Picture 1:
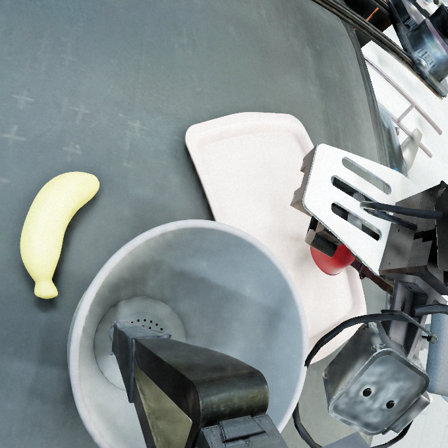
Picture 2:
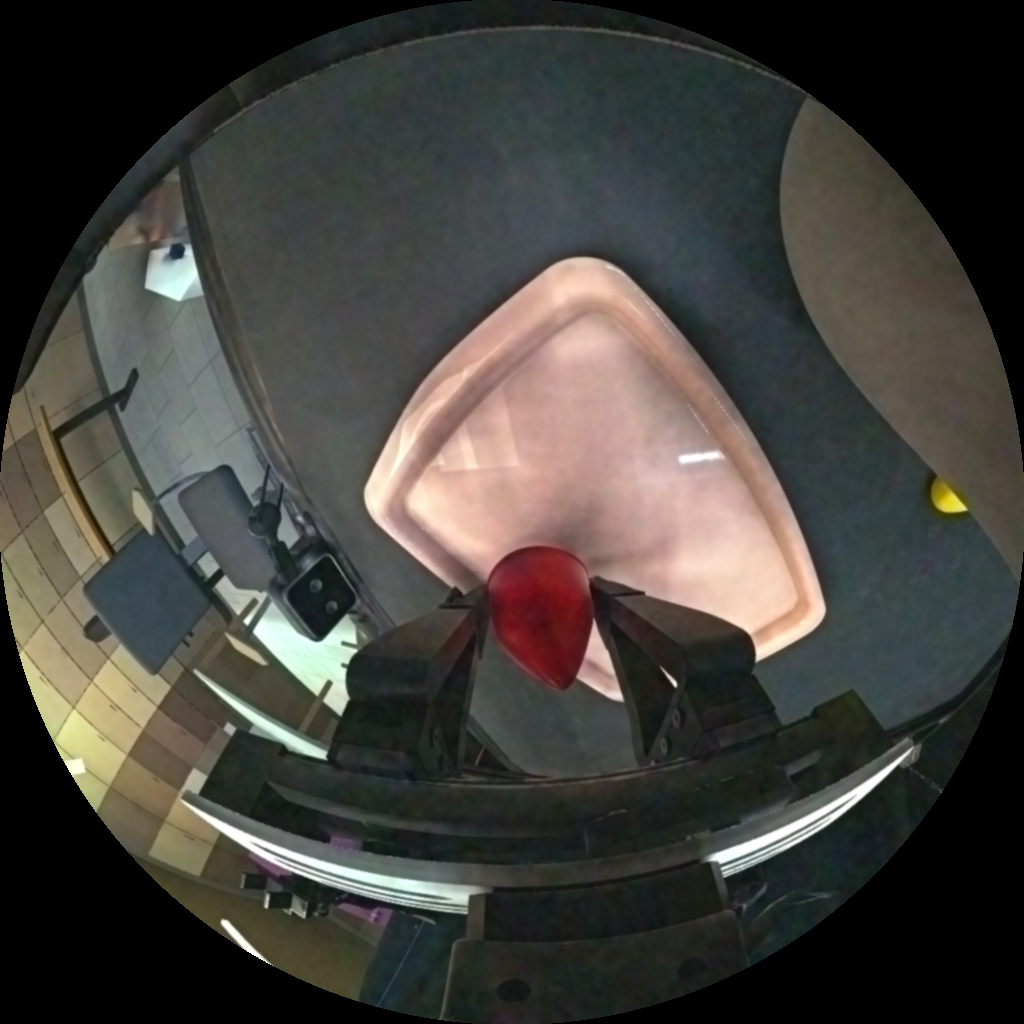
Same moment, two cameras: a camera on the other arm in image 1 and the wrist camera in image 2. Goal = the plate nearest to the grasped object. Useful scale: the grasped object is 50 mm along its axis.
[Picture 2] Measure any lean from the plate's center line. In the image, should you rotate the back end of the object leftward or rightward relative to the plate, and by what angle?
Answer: Leftward, 14°
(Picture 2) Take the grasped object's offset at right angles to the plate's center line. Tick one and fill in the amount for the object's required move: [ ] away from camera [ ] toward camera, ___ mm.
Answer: Away from camera, 4.4 mm
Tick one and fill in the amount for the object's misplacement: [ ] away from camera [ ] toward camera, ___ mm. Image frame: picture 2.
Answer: Toward camera, 4.4 mm
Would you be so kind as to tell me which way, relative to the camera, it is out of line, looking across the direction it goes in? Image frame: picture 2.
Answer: Toward the camera
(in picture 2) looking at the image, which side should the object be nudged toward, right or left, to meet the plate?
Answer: right
